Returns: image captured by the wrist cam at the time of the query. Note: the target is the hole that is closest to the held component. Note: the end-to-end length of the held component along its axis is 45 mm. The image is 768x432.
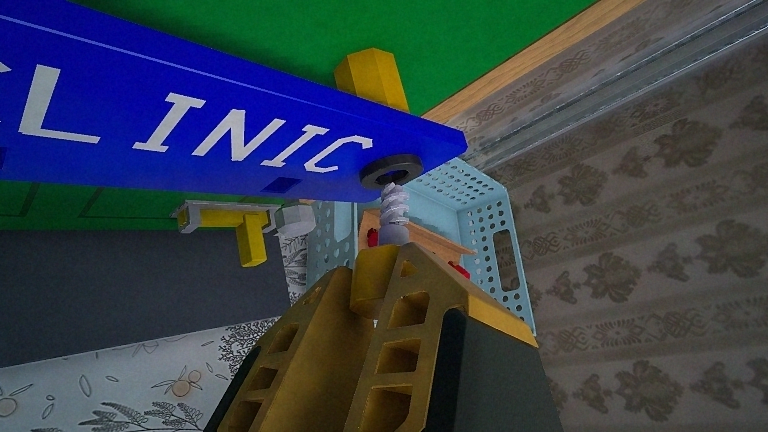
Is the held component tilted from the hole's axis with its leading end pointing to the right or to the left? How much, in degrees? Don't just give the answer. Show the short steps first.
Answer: Leading end at (395, 188)
30 mm back along its center line: (392, 265)
If it were straight, that would be at (416, 269)
The difference has a component of 21.5 px to the left
At about 3.0 px/mm, that's 21.5 / 3.0 = 7.2 mm
Its rear end leans asin(7.2 / 30) = 14° that way, so its leading end points to the right
=> 14 degrees right
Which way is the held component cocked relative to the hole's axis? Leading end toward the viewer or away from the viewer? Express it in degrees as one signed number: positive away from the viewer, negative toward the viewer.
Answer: 17
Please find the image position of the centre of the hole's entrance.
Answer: (392, 177)
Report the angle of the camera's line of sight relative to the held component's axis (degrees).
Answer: 56
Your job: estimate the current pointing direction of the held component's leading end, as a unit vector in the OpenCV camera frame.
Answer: [0.04, -0.87, 0.50]
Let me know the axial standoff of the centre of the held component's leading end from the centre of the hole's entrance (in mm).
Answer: 5.4
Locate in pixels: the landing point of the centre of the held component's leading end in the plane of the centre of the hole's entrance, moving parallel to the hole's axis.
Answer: (391, 174)
